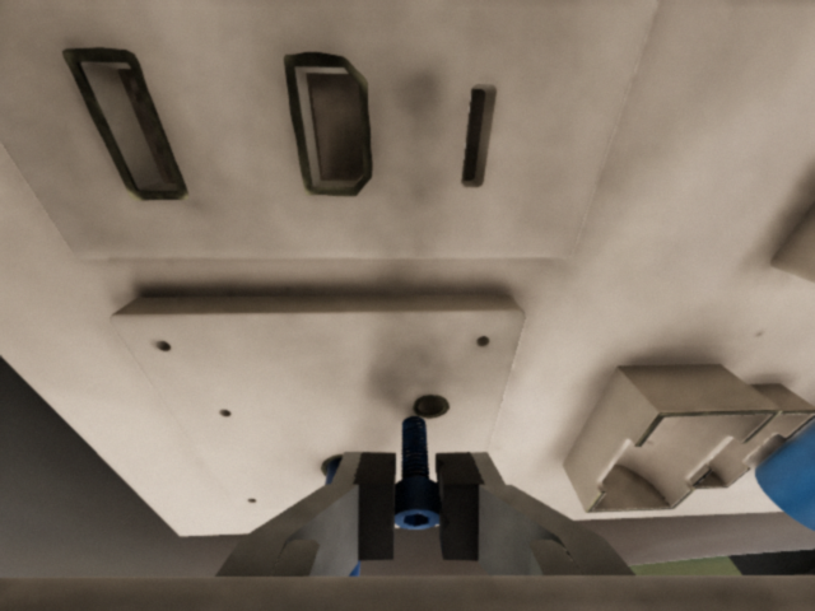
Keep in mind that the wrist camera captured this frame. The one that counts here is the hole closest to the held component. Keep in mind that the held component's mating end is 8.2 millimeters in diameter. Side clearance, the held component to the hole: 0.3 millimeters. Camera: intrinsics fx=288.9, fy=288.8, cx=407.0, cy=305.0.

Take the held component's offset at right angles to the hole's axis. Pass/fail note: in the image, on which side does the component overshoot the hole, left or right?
Left
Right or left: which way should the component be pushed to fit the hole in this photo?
It should be pushed to the right.
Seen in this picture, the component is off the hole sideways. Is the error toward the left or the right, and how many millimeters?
Toward the left, 6.3 mm
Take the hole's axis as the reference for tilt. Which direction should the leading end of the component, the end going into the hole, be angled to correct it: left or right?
left
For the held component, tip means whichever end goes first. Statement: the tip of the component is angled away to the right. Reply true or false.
true
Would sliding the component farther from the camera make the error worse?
Yes
